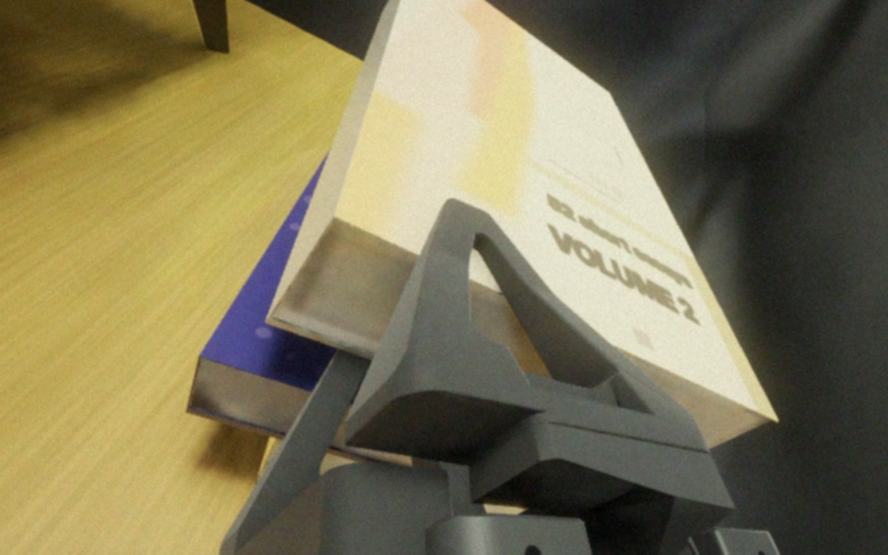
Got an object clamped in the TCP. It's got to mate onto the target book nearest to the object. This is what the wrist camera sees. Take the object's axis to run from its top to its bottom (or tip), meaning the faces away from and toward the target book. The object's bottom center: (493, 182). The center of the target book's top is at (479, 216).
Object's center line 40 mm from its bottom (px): (540, 128)
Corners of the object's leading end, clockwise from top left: (382, 12), (569, 136), (678, 467), (264, 322)
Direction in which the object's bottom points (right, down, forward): [-0.57, 0.62, 0.54]
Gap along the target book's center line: 22.7 mm
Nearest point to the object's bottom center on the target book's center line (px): (498, 185)

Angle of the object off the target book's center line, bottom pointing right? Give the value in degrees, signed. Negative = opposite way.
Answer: -9

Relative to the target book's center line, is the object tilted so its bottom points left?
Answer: Yes

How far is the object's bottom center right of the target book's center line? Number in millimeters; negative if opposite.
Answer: -3.0

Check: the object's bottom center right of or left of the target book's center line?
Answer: Left

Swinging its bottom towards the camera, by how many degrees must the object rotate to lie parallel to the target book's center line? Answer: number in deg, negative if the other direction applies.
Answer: 1

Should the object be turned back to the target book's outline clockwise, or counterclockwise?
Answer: clockwise

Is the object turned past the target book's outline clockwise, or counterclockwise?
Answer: counterclockwise
